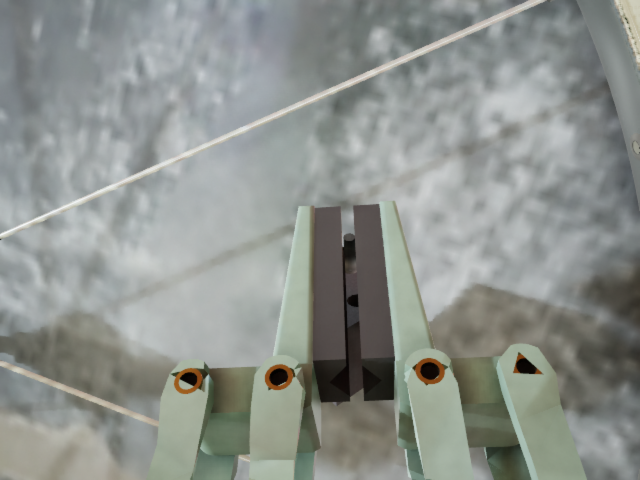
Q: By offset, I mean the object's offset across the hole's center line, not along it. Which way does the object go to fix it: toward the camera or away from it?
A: Toward the camera, 2.3 mm.
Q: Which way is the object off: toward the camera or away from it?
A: Away from the camera, 2.3 mm.
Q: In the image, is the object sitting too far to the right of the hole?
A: No
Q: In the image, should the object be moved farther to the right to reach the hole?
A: Yes
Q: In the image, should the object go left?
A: No
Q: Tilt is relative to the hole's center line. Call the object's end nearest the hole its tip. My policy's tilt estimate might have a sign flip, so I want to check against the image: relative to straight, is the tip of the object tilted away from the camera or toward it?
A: The tip is tilted away from the camera.
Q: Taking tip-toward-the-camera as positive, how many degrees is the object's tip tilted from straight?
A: -13 degrees
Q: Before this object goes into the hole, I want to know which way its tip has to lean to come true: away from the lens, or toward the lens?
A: Toward the lens
